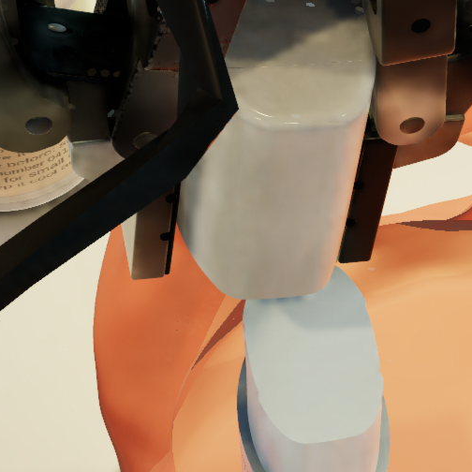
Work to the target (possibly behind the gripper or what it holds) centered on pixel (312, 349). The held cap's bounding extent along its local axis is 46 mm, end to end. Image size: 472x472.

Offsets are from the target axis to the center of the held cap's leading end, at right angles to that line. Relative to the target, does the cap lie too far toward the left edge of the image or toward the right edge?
It lies too far toward the left edge.
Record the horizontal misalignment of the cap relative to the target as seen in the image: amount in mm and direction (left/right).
9 mm left
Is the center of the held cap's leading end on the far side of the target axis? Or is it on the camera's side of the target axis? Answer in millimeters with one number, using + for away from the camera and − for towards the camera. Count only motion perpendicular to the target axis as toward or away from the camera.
+12
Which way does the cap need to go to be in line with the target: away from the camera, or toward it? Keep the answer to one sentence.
It needs to go toward the camera.
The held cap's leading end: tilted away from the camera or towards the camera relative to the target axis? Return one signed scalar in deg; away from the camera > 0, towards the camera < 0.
-5
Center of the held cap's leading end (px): (254, 198)
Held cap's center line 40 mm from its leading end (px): (277, 38)
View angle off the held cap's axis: 41°
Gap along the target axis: 32 mm
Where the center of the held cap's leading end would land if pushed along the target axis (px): (260, 296)
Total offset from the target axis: 16 mm
